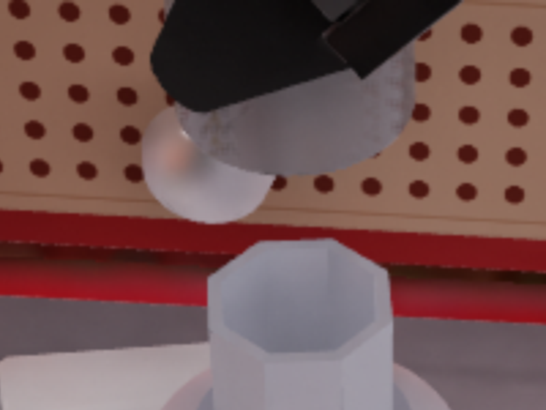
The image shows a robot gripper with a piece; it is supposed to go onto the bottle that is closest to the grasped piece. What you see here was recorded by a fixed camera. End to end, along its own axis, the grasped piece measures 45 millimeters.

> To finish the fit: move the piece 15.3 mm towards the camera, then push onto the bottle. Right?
Yes. It's already straight, so go ahead.
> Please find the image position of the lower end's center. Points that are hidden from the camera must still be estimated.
(295, 105)
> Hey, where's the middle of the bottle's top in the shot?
(299, 299)
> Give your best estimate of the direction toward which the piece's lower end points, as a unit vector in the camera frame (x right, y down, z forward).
[0.00, 0.69, 0.73]
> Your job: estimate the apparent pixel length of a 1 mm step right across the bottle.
9.7
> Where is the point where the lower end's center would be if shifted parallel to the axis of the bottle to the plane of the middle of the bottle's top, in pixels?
(299, 204)
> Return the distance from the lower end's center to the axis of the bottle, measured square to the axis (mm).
15.3 mm
